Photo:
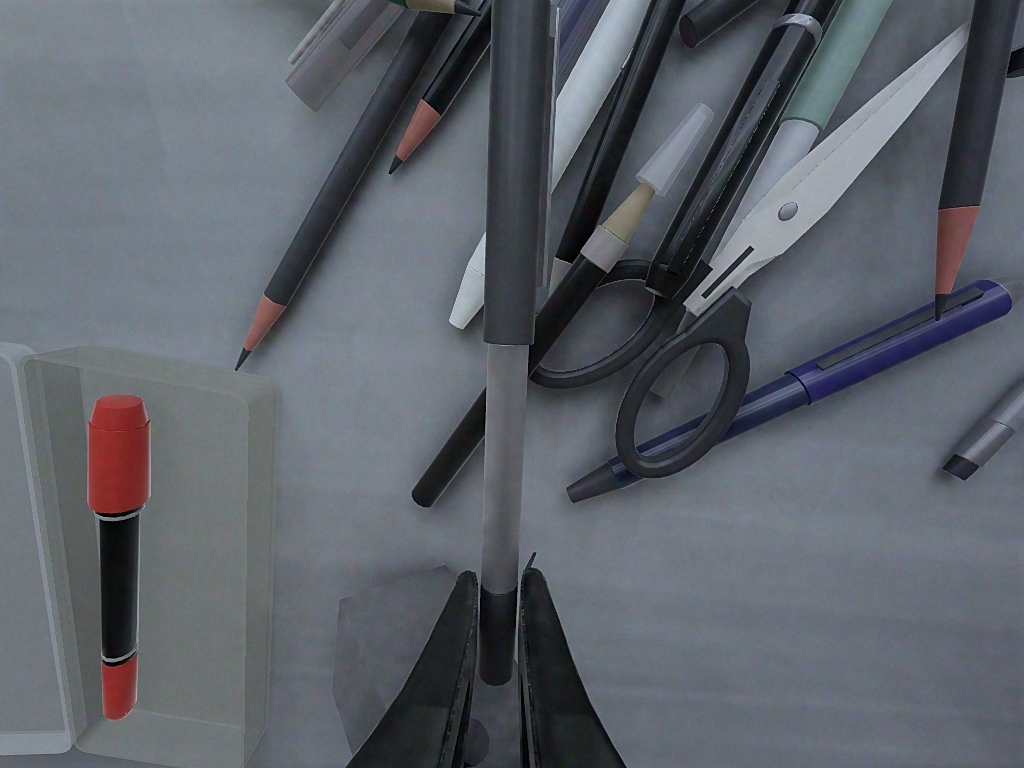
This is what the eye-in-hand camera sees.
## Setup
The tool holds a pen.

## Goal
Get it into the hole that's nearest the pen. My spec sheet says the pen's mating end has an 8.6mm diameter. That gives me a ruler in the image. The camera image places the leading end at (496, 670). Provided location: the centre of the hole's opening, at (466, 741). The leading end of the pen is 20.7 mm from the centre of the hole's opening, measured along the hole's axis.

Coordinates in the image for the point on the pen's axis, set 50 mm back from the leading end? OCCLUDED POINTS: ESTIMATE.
(503, 472)

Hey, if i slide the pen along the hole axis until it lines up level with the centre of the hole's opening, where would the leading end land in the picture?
(482, 733)

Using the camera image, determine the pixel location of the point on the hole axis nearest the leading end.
(480, 677)

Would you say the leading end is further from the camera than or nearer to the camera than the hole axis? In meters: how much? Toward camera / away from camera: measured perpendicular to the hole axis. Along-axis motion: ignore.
Further, 0.0027 m

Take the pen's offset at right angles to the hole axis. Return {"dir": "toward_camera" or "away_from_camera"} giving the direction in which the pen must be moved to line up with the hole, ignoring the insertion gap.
{"dir": "toward_camera"}

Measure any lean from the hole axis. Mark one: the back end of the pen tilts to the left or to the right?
left

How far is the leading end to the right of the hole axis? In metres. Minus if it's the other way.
0.0033

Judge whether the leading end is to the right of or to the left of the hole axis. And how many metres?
Right, 0.0033 m

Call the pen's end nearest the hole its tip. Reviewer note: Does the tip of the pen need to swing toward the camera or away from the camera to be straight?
The tip needs to swing 3.8° away from the camera.

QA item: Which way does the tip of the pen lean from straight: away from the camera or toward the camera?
The tip leans 3.8° toward the camera.

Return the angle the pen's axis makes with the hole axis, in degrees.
9.4 degrees
